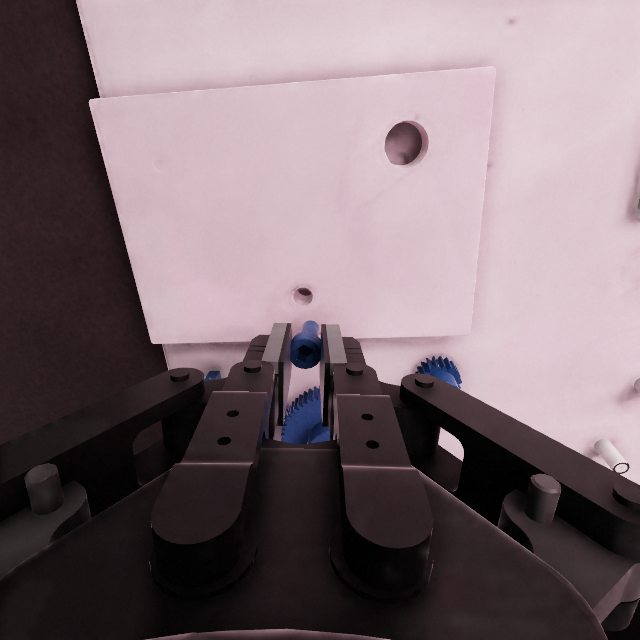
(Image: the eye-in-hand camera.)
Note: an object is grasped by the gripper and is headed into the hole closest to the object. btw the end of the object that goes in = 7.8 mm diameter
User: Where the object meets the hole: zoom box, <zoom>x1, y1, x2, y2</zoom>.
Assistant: <zoom>230, 280, 350, 400</zoom>
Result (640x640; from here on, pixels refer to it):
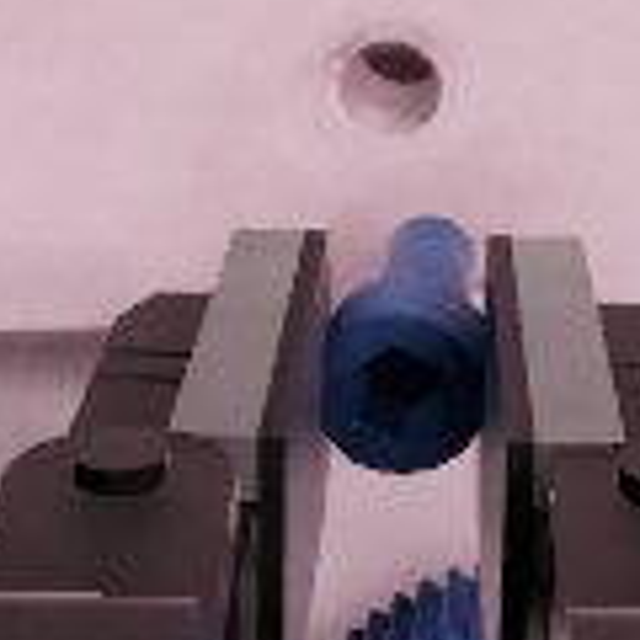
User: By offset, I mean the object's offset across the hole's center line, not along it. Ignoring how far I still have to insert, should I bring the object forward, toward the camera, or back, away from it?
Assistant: I should bring it forward.
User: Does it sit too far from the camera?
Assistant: Yes.
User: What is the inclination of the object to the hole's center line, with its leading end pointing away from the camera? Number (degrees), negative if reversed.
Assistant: 4.6
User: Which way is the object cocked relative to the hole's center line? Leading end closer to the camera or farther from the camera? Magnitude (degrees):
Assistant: 4.6 degrees farther
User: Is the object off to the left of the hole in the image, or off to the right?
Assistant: It's off to the right.
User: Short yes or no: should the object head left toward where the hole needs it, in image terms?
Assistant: Yes
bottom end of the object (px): x=430, y=259
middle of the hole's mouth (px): x=388, y=90
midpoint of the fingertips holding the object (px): x=403, y=398
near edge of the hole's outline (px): x=399, y=43
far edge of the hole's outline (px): x=378, y=136
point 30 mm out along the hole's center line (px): x=344, y=243
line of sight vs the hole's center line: 21.9 degrees
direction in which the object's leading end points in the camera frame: [0.06, -0.33, 0.94]
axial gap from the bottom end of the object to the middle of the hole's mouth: 10 mm
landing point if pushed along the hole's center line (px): x=441, y=207
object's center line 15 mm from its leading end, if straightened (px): x=413, y=346
